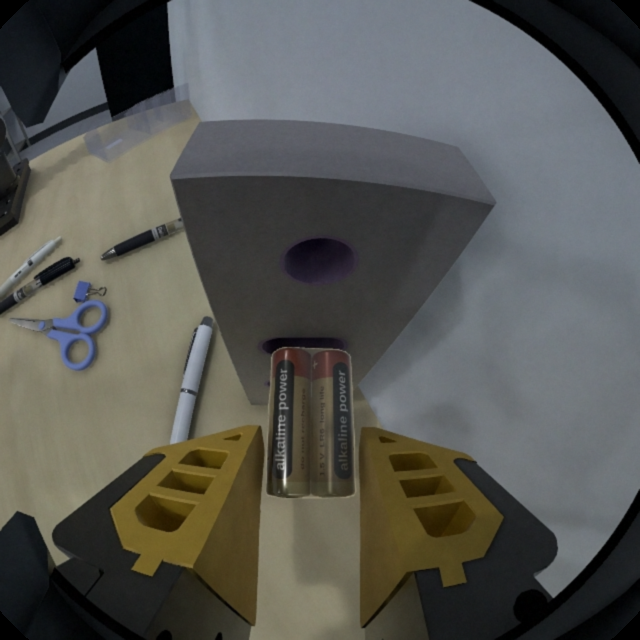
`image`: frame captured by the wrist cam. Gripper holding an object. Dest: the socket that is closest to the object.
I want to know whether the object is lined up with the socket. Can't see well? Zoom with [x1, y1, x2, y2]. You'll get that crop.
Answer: [120, 260, 410, 550]
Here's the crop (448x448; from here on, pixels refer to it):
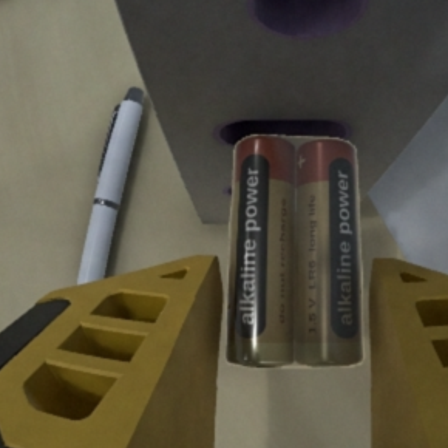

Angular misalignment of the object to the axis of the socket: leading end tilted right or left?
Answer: Right

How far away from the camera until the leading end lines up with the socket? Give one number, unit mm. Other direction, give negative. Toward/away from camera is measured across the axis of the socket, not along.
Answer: +3.5

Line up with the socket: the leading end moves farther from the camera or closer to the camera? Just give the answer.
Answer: Farther

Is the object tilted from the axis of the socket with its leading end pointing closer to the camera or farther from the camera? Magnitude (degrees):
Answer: 1° farther
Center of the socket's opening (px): [283, 134]
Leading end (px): [296, 143]
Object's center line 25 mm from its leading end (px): [296, 249]
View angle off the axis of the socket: 67°
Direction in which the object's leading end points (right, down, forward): [0.00, -0.87, 0.49]
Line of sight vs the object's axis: 67°
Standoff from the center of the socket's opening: 3.8 mm
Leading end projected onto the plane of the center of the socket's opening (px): [296, 128]
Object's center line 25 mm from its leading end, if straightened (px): [302, 249]
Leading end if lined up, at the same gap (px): [283, 149]
